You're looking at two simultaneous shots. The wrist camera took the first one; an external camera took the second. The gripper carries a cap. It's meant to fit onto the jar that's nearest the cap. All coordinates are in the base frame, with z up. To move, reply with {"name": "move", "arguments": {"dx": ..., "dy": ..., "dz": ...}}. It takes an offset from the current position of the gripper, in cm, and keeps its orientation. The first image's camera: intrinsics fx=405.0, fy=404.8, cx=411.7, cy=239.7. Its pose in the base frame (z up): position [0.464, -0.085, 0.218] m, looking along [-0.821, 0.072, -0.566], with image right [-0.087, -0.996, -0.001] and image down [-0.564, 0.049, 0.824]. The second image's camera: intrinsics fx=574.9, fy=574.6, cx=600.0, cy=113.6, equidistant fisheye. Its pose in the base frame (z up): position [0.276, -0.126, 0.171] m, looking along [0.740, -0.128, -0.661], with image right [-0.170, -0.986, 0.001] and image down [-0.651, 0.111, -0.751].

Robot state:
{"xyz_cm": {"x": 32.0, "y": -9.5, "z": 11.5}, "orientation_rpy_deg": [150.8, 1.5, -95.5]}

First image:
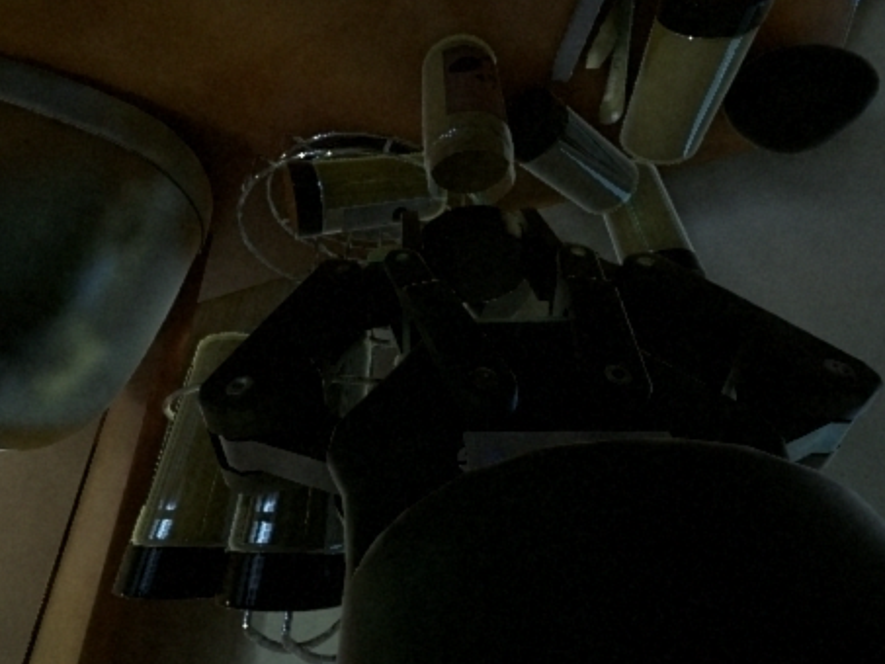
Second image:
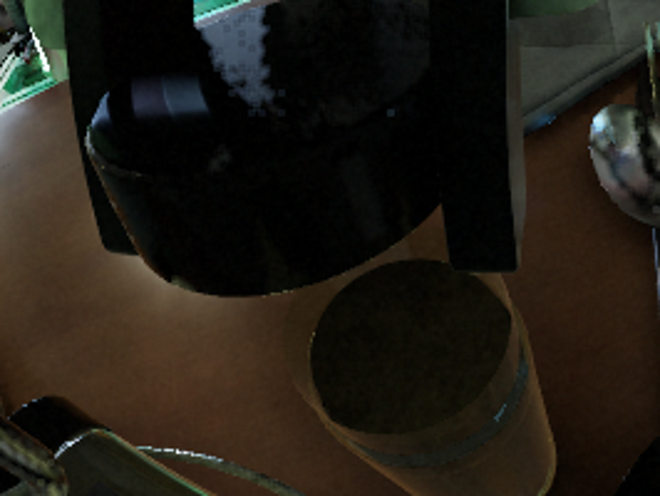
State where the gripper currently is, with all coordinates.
{"x": 32.0, "y": -9.5, "z": 11.5}
